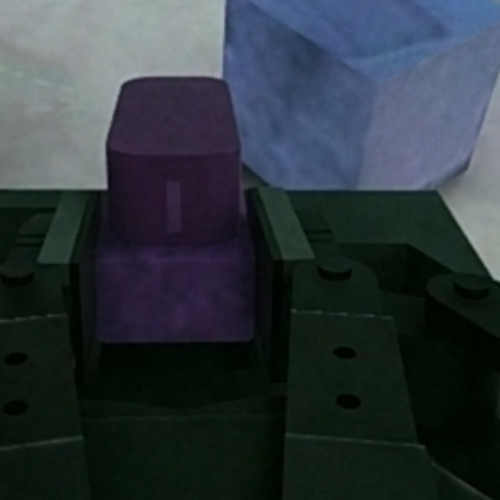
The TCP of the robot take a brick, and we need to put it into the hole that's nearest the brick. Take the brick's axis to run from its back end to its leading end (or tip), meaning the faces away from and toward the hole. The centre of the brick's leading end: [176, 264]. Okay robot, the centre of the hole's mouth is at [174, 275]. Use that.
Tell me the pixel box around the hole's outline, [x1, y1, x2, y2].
[82, 207, 261, 369]
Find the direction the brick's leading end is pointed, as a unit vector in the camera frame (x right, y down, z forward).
[0.01, 0.94, 0.34]
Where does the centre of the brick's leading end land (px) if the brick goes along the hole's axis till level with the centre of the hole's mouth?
[176, 279]
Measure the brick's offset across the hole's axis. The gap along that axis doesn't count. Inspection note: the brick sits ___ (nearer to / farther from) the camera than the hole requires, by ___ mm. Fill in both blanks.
Nearer to, 2 mm
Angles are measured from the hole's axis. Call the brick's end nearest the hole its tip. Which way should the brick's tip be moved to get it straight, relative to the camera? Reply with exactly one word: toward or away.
away
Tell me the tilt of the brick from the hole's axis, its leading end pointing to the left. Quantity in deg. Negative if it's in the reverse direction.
0
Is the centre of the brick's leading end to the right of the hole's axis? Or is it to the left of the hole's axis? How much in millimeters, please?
0 mm
